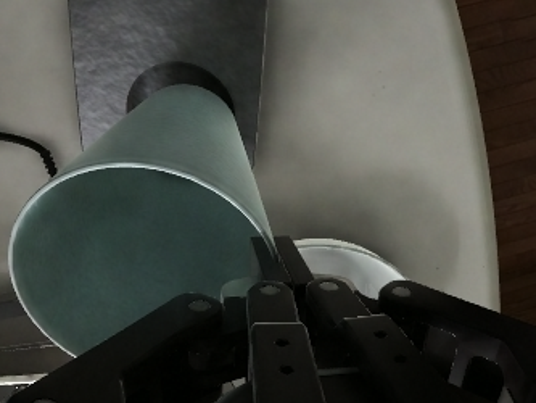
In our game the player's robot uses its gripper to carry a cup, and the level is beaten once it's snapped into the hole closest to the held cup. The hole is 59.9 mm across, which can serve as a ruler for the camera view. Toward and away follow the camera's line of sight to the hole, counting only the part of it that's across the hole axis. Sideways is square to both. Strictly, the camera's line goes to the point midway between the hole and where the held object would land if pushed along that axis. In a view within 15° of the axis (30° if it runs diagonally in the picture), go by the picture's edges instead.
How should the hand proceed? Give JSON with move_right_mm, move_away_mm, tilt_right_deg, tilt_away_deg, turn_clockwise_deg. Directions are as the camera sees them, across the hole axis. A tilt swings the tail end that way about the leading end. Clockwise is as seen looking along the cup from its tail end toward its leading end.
{"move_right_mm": -7.2, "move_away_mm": -6.6, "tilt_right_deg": -3, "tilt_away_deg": 7, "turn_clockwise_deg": 0}
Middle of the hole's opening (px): (179, 114)
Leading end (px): (185, 133)
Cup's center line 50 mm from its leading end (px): (173, 175)
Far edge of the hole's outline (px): (159, 156)
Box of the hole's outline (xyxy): [126, 61, 235, 162]
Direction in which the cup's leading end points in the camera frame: [0.10, -0.50, 0.86]
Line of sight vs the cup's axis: 23°
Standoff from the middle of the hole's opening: 4.6 mm
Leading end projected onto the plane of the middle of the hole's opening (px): (187, 129)
